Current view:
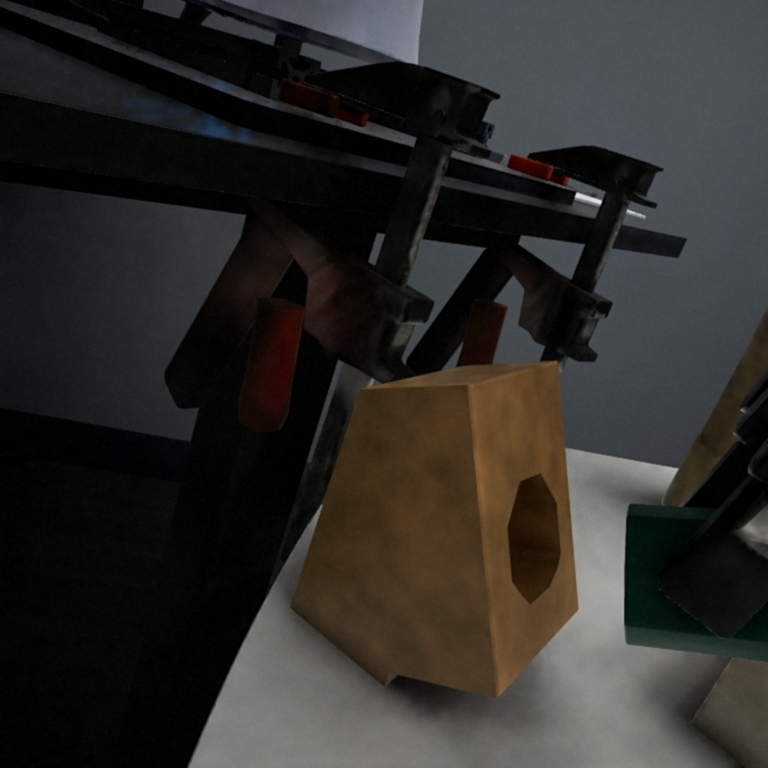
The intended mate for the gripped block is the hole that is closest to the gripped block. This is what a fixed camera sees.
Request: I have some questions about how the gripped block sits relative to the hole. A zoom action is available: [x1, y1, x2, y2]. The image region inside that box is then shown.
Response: [400, 410, 750, 760]
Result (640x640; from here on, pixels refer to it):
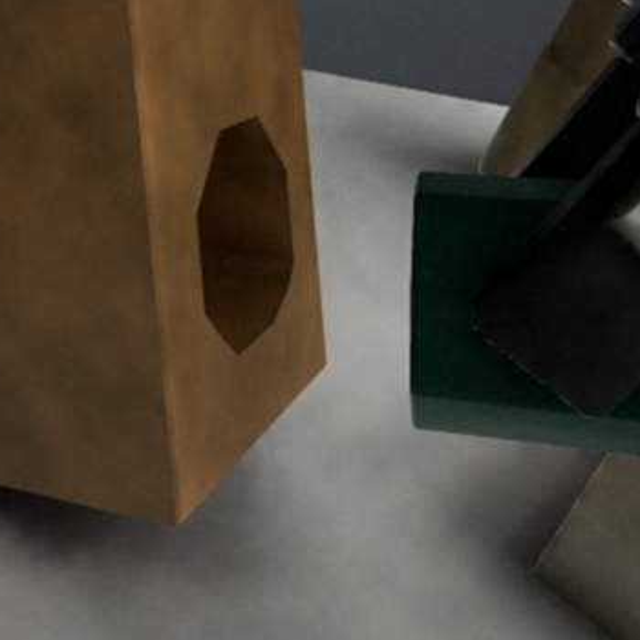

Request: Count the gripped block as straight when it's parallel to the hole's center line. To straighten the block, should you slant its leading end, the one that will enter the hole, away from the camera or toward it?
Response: away

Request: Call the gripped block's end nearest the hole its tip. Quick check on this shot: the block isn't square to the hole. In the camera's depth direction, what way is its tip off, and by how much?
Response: Toward the camera, 14°
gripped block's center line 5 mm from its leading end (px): (444, 297)
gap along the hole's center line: 28.9 mm
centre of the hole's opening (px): (249, 231)
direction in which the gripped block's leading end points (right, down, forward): [-0.93, 0.00, 0.36]

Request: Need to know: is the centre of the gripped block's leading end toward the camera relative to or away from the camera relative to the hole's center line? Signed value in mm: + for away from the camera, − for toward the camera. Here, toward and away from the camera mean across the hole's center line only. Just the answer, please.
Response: -0.5
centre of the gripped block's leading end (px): (411, 294)
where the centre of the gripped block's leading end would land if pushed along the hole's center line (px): (246, 275)
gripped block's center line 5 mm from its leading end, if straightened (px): (443, 298)
